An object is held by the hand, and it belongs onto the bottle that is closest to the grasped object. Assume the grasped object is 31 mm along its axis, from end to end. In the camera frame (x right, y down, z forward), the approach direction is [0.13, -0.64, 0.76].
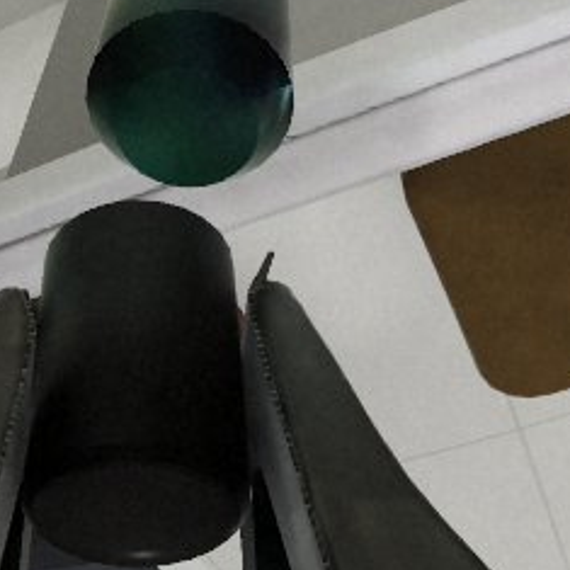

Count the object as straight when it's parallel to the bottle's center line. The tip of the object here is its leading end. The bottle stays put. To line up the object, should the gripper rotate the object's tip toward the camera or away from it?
Rotate the tip 3° away from the camera.
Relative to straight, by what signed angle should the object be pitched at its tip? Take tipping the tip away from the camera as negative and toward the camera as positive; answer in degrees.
-3°
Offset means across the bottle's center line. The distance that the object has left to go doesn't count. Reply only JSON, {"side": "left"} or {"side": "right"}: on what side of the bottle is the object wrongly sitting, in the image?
{"side": "left"}
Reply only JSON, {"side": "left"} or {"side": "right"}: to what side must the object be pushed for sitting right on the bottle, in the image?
{"side": "right"}
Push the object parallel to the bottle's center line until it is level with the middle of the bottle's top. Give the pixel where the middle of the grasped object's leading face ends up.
[160, 131]
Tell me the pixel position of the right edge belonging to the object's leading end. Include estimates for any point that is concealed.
[233, 277]
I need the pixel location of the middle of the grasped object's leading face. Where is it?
[138, 271]
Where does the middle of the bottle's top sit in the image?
[186, 129]
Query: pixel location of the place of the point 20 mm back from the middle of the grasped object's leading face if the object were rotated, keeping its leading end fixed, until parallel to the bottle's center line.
[117, 409]
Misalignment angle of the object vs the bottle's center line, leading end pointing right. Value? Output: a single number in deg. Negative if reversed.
-6
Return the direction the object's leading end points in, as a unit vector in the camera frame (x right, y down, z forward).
[0.03, -0.68, 0.73]
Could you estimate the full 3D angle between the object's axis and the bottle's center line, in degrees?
6 degrees
